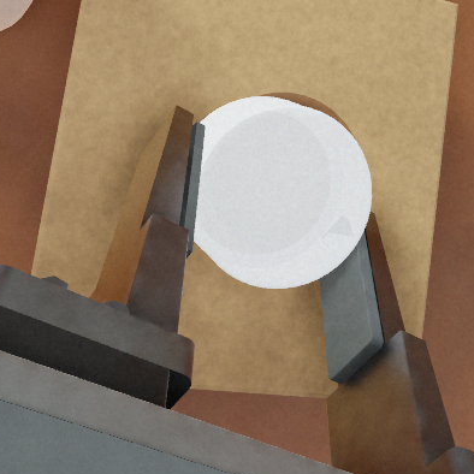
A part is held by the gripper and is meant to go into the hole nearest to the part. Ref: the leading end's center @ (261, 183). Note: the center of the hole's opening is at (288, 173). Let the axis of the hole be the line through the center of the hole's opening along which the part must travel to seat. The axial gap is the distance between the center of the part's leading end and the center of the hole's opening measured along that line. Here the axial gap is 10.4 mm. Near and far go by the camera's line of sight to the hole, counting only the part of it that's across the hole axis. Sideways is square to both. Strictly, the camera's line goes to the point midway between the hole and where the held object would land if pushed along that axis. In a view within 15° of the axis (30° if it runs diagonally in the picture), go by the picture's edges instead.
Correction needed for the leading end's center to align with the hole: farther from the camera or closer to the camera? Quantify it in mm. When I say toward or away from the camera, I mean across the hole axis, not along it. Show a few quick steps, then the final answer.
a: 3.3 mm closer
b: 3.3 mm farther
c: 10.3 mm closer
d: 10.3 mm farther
Leading end at (261, 183), hole at (288, 173)
Gap along the axis ≈ 10.4 mm
Pushed straight in, it lands at (251, 187)
Its miss has a component of 40.0 px closer to the camera
Scale that way ≈ 3.9 px/mm
Offset = 40.0 / 3.9 = 10.3 mm
Final answer: d
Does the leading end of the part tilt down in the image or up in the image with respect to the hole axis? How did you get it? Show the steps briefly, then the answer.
Leading end at (261, 183)
20 mm back along its center line: (288, 200)
If it were straight, that would be at (286, 174)
The difference has a component of 24.6 px down in the image
At about 4.81 px/mm, that's 24.6 / 4.81 = 5.1 mm
Its back end leans asin(5.1 / 20) = 15° that way, so its leading end points up in the image
Final answer: Up
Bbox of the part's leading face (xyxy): [174, 96, 342, 267]
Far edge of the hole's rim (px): (358, 145)
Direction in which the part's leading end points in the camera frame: [-0.40, -0.18, 0.90]
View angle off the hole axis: 18 degrees
